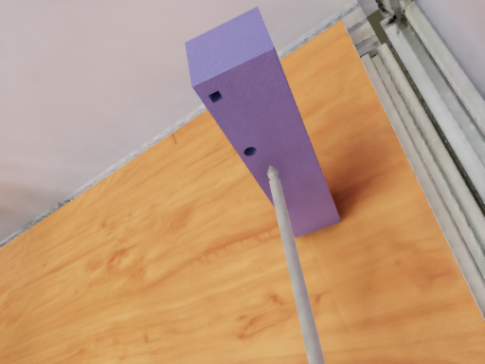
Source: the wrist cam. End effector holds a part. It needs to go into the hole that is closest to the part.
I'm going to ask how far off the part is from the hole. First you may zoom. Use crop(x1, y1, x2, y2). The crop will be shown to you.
crop(220, 120, 320, 220)
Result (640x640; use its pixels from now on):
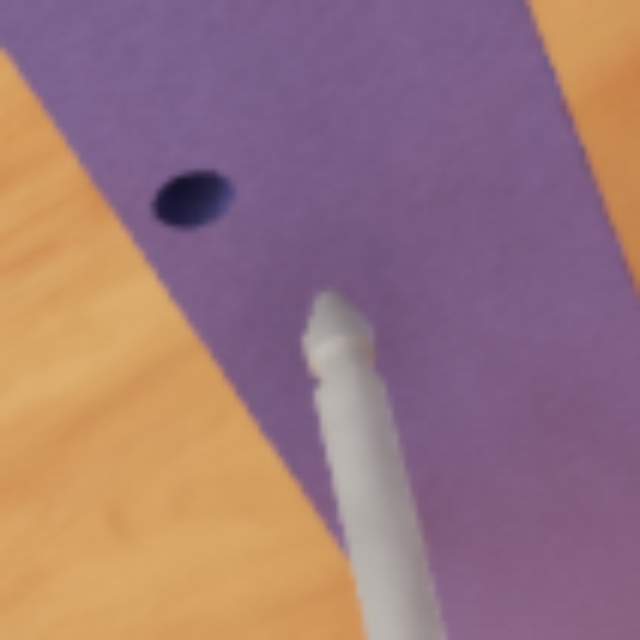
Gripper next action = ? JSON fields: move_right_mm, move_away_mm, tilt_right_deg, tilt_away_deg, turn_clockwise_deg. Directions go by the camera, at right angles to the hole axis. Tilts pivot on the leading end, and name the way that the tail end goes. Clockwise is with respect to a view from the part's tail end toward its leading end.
{"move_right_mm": -9.3, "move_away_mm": -6.2, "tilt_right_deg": 3, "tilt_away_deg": 7, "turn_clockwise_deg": 0}
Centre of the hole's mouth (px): [193, 200]
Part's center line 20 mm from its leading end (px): [366, 465]
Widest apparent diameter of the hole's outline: 84 px
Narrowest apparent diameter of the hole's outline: 55 px
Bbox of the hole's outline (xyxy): [152, 171, 234, 228]
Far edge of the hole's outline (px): [201, 226]
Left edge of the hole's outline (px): [153, 212]
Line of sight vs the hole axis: 49.5°
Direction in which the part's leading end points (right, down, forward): [-0.11, -0.72, 0.68]
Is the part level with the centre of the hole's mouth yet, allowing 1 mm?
No
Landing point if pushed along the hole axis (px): [303, 214]
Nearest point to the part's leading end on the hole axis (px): [215, 285]
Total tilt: 7.7°
